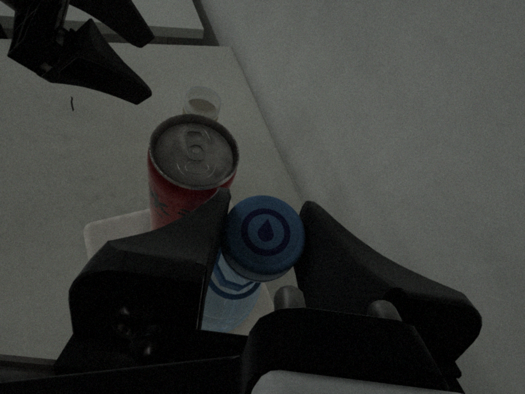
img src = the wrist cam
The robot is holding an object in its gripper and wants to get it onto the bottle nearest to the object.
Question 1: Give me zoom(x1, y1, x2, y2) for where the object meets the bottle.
zoom(220, 180, 370, 330)
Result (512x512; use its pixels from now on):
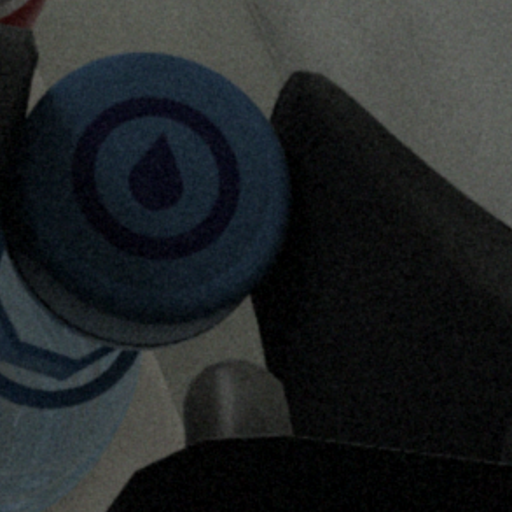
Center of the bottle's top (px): (69, 279)
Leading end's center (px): (135, 214)
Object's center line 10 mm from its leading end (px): (151, 185)
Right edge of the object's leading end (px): (263, 221)
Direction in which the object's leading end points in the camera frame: [-0.18, 0.45, 0.87]
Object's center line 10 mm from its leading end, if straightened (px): (163, 187)
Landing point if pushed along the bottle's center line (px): (67, 277)

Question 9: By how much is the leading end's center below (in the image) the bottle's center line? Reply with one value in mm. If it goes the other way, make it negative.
-0.3

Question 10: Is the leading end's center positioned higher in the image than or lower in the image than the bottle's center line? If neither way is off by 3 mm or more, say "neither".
neither

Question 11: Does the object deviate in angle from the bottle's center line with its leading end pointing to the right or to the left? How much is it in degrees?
8.0° right
